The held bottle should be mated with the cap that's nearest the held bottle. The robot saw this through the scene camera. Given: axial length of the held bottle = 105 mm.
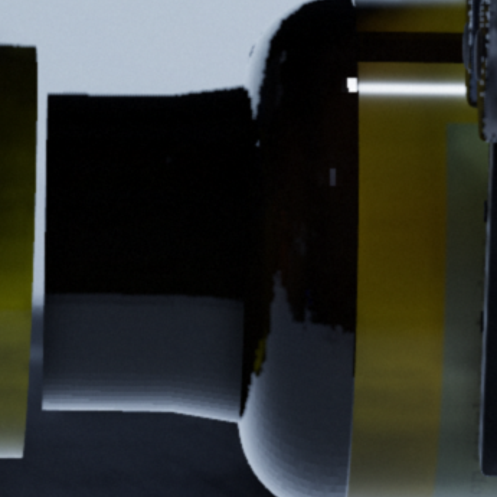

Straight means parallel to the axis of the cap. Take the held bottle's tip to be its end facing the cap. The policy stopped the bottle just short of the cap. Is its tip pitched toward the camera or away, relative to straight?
Its tip is pitched away from the camera.
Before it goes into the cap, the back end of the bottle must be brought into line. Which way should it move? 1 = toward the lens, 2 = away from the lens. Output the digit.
2
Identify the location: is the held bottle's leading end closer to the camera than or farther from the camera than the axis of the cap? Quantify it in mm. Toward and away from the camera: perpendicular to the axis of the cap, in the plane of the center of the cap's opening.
Hard to tell from this view: probably between 7 mm closer and 15 mm farther. I'd look again from closer, or from another side.
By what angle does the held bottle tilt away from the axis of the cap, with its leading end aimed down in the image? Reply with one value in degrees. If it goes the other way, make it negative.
1
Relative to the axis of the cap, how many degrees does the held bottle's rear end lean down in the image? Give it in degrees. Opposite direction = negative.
-1
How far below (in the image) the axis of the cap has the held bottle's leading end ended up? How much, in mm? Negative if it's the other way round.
0
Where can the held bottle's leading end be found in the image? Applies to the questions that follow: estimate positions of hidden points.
(44, 250)
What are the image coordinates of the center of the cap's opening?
(28, 250)
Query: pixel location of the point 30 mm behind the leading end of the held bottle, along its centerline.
(357, 254)
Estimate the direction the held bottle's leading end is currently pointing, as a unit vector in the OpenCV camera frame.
[-1.00, -0.02, 0.04]
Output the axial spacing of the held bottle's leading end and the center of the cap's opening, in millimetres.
2 mm
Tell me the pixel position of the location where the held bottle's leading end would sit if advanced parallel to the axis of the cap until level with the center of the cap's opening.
(28, 250)
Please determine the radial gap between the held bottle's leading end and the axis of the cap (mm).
1 mm
